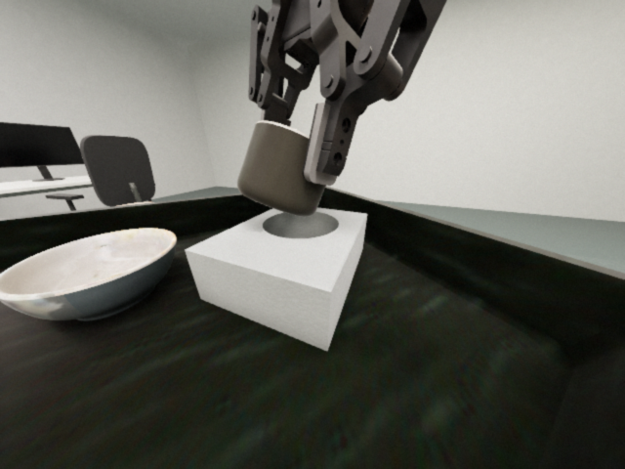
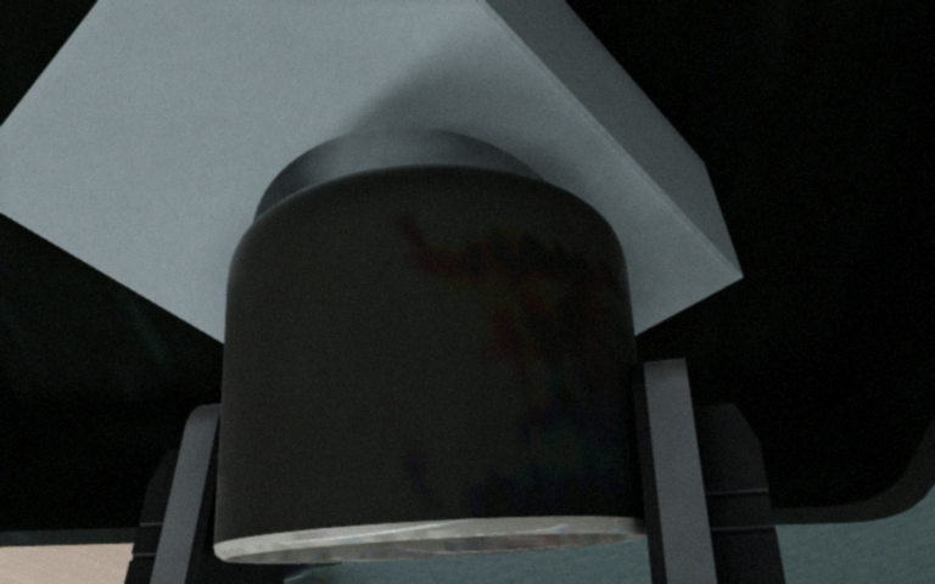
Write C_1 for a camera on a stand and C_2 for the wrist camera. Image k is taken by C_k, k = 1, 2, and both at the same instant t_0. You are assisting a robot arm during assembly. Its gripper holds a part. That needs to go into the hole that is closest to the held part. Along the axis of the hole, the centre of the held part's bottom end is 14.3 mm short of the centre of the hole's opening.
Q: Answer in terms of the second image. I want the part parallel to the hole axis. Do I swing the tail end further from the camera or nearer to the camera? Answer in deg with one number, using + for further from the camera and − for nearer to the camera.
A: -24
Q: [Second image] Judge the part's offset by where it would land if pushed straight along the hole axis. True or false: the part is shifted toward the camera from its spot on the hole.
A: True
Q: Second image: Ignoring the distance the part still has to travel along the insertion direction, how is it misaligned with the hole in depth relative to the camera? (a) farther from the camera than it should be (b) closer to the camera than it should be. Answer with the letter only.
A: b
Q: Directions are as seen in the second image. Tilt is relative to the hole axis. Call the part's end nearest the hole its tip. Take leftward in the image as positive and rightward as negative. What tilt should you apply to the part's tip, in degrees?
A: -6°
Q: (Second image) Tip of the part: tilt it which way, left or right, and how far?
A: 6° to the right
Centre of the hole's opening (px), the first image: (301, 222)
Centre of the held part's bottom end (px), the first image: (275, 205)
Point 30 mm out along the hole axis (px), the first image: (300, 182)
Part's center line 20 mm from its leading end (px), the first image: (284, 178)
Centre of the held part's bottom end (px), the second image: (429, 242)
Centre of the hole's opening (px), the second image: (416, 264)
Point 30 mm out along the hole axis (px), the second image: (404, 398)
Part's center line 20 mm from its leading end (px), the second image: (434, 370)
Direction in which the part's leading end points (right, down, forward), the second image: [-0.05, -0.94, 0.35]
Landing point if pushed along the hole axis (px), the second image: (433, 184)
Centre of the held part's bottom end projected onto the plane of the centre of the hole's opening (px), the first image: (277, 224)
